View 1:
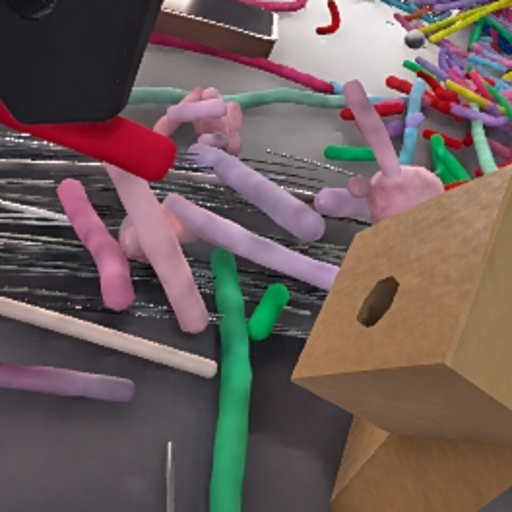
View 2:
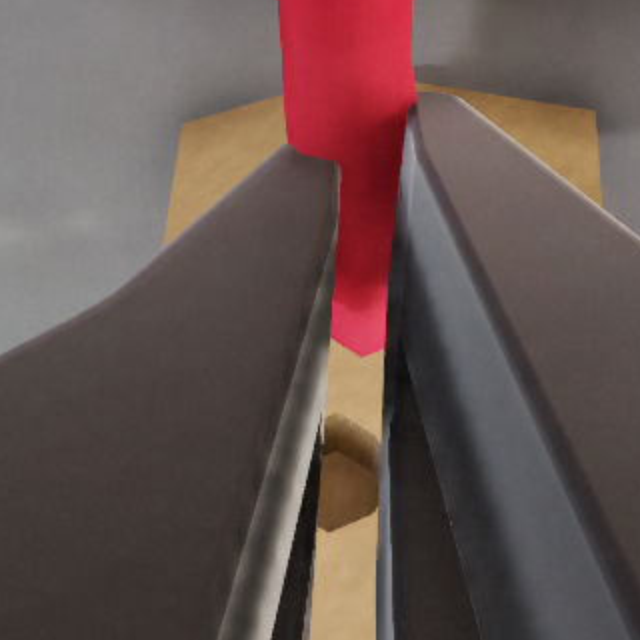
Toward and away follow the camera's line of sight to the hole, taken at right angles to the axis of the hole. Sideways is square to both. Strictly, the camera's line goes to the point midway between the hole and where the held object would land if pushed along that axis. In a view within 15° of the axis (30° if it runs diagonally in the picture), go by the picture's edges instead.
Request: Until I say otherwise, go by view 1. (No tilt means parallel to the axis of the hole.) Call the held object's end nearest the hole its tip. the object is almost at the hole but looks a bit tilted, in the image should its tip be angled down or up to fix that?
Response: its tip should be angled down.
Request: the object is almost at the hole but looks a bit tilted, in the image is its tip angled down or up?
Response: its tip is angled up.
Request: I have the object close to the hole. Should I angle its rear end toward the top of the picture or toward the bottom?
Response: Top
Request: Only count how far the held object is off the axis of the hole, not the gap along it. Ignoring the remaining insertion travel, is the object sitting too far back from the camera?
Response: Yes.
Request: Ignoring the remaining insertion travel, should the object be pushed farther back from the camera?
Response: No.
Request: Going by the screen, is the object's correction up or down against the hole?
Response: The correction is down on the screen.
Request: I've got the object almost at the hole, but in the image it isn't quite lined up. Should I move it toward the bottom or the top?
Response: bottom
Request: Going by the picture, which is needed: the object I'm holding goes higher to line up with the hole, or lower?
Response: lower
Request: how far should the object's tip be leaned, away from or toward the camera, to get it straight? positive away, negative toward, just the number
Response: +1.9°
